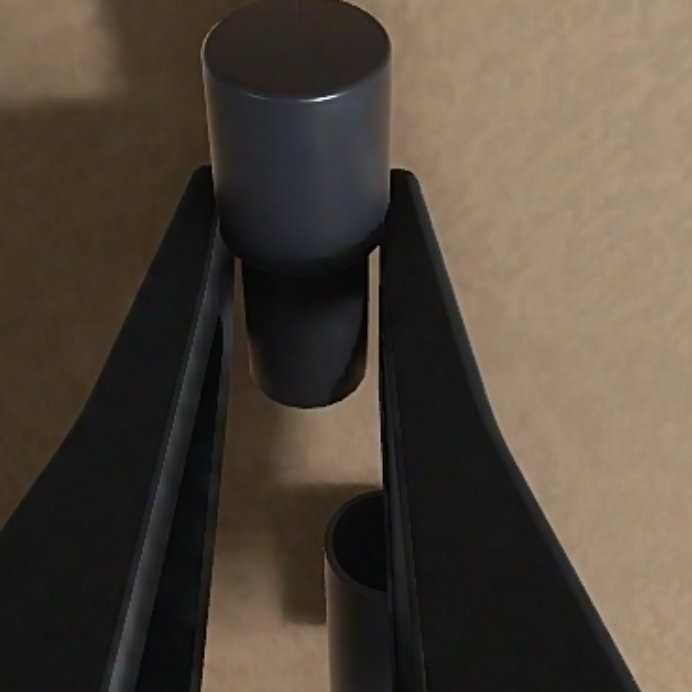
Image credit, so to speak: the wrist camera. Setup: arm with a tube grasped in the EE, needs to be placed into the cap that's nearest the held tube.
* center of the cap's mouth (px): (390, 541)
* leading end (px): (308, 360)
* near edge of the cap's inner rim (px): (393, 592)
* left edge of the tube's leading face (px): (248, 360)
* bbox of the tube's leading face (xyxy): [249, 315, 368, 409]
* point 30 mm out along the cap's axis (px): (390, 364)
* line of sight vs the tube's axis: 40°
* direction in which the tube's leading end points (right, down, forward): [0.04, 0.82, 0.57]
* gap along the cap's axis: 34.7 mm
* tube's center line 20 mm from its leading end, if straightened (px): (302, 213)
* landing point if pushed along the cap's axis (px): (317, 569)

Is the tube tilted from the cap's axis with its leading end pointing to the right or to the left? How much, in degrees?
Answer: 1° left

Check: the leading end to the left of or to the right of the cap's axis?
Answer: left

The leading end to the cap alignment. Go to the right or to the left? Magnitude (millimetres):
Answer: 9.6 mm right

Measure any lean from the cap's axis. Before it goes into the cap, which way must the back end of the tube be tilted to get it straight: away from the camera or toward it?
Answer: The back end must be tilted 8° away from the camera.

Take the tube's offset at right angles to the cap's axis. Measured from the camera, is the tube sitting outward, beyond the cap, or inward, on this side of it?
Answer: Inward

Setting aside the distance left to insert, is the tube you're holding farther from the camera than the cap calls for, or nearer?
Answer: Nearer
